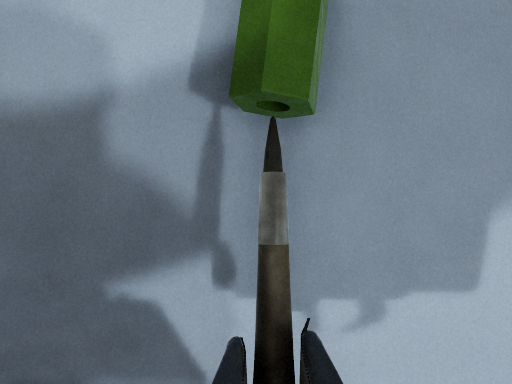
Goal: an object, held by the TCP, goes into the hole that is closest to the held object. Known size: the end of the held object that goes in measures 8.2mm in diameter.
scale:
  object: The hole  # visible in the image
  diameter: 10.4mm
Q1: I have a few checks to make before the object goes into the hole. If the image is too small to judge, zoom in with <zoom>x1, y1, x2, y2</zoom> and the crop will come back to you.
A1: <zoom>180, 40, 360, 220</zoom>
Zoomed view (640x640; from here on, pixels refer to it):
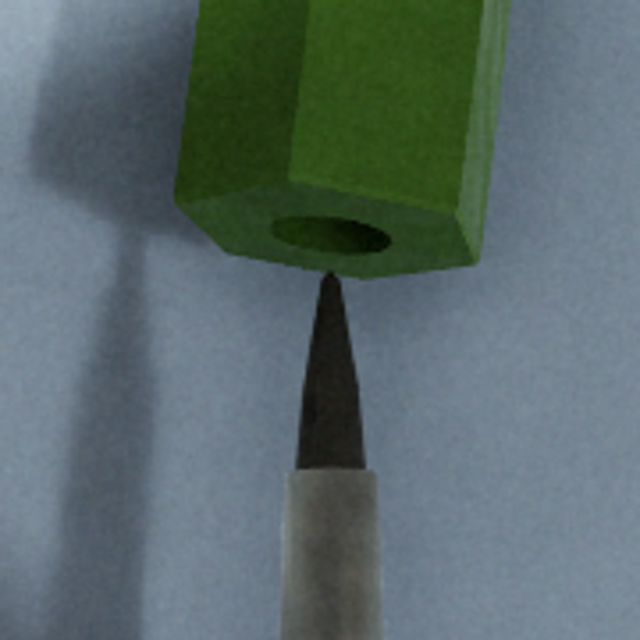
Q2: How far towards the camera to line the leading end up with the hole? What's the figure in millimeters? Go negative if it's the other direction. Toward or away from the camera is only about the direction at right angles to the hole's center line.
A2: -4.3
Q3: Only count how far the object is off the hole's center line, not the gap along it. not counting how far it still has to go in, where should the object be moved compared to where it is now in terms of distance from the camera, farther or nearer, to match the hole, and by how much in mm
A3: farther, 4.3 mm
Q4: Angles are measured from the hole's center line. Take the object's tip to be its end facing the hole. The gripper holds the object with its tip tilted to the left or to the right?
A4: The tip is tilted to the left.
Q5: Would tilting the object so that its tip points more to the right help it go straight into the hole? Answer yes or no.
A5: yes
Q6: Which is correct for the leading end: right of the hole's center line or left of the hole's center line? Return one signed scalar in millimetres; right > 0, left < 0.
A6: 0.3
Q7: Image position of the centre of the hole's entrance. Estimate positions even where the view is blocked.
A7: [330, 235]
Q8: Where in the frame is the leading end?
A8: [330, 268]
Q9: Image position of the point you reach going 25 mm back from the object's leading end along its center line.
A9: [331, 575]
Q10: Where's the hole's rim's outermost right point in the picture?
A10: [392, 243]
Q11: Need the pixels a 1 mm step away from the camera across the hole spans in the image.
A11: 3.5
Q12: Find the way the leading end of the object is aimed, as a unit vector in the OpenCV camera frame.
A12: [0.00, -1.00, 0.08]
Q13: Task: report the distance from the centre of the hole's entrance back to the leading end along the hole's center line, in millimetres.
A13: 4.0 mm
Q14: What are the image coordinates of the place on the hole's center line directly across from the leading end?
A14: [324, 281]
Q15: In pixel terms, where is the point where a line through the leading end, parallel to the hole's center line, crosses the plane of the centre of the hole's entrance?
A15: [336, 221]
